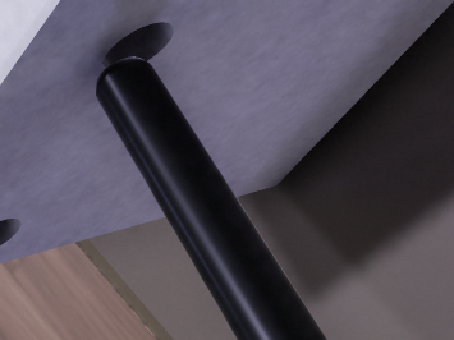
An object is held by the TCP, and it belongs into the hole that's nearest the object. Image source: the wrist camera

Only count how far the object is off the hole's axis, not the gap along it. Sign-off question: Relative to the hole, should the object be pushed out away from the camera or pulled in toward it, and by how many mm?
Out away from the camera, 0.7 mm
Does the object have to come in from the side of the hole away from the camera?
No
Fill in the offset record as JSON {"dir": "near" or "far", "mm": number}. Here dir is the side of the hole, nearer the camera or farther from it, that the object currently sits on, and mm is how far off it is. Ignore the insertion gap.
{"dir": "near", "mm": 0.7}
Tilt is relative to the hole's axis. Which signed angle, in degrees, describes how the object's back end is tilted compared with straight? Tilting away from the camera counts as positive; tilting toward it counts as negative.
-8°
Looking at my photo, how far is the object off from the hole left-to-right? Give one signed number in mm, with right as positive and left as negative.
-2.1 mm
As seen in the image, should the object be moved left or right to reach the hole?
Right
